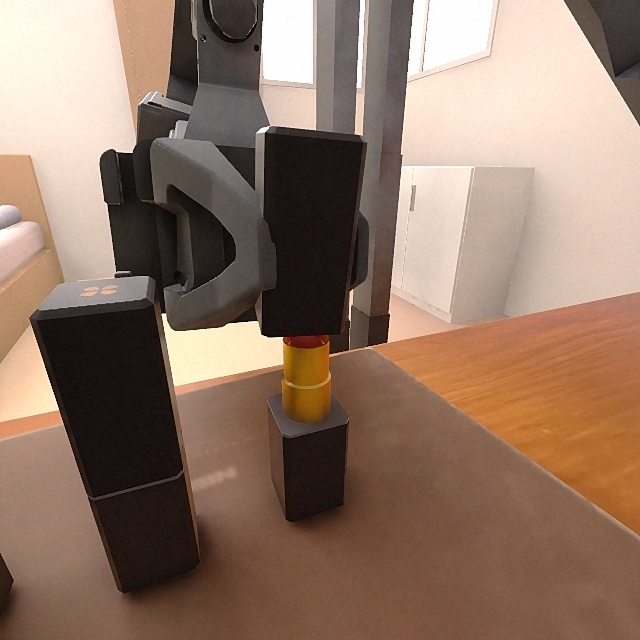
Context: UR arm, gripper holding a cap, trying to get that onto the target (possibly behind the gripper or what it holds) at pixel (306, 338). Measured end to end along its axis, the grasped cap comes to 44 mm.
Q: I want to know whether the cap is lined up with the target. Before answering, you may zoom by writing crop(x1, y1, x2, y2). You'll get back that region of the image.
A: crop(130, 150, 400, 420)
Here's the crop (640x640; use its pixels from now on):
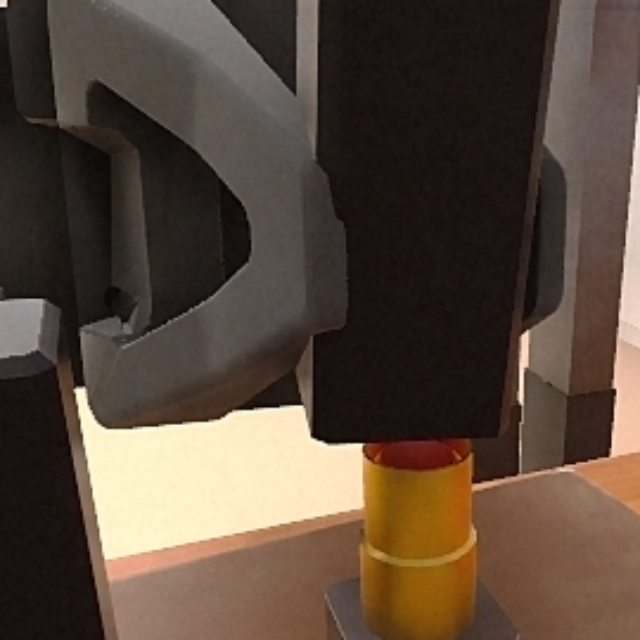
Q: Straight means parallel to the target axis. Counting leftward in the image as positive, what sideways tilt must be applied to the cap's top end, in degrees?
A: 4.2°
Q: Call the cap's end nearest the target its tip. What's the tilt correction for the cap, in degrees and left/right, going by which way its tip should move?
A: 4.2° right
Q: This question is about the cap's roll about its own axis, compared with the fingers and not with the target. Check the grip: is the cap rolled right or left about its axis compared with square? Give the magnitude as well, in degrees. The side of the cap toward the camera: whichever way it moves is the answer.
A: 7.4° left
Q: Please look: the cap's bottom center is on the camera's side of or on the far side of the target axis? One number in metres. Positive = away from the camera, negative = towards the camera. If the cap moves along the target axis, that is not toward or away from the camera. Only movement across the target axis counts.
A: -0.004
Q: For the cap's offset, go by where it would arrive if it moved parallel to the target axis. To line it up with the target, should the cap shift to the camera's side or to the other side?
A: the other side
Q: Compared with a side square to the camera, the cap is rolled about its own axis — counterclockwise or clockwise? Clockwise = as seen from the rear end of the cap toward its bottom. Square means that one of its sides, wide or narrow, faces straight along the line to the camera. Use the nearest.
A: counterclockwise
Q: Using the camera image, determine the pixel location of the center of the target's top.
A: (417, 447)
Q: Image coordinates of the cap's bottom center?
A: (396, 397)
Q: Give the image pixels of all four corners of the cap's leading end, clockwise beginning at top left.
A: (293, 363), (461, 359), (513, 436), (312, 446)
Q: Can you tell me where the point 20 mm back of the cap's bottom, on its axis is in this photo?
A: (407, 219)
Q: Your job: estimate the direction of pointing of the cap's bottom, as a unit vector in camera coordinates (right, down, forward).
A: [-0.08, 0.90, 0.42]
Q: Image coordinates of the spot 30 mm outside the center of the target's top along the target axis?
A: (415, 190)
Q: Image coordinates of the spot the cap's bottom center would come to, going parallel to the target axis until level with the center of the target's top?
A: (397, 462)
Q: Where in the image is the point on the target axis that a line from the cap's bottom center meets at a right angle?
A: (416, 384)
